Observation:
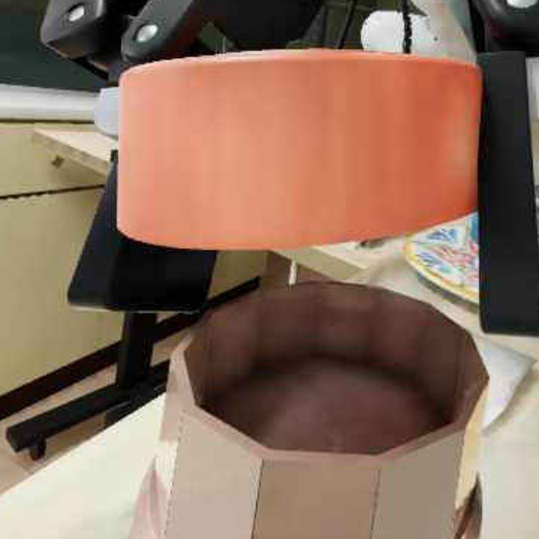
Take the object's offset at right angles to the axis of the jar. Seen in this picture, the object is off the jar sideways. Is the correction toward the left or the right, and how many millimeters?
Toward the right, 6 mm
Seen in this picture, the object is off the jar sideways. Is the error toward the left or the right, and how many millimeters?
Toward the left, 6 mm
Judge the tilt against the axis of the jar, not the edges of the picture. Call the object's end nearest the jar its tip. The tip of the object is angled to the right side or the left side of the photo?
It is angled to the right side.
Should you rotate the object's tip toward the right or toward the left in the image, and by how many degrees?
Toward the left, 10°
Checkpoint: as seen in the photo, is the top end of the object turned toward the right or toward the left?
left
